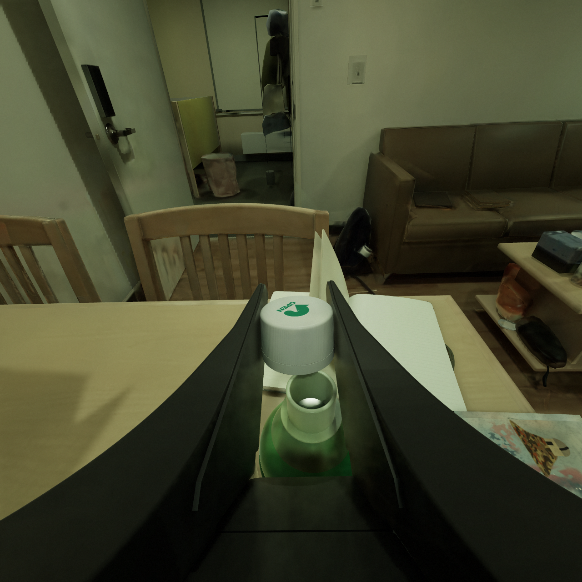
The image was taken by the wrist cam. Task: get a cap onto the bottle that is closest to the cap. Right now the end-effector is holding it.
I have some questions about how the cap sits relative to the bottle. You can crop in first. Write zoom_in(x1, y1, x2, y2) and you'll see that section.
zoom_in(170, 270, 370, 470)
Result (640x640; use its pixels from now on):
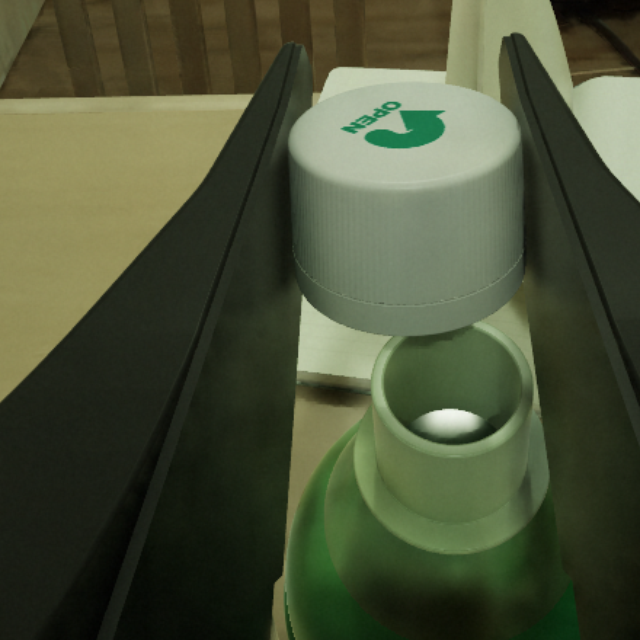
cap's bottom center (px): [410, 261]
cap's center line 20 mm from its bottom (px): [404, 129]
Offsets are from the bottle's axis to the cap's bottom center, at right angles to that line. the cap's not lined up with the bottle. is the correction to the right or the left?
to the right
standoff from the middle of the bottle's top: 28.3 mm
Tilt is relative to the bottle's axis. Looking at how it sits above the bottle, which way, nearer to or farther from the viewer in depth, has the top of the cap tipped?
Away from the viewer
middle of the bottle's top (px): [451, 380]
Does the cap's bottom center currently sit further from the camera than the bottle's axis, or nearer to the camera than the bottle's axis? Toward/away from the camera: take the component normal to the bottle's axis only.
nearer
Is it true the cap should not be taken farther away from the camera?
No
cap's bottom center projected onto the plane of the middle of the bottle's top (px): [414, 386]
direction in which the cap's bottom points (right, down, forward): [0.05, 0.92, 0.39]
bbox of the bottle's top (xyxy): [369, 313, 533, 457]
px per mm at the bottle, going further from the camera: 5.7
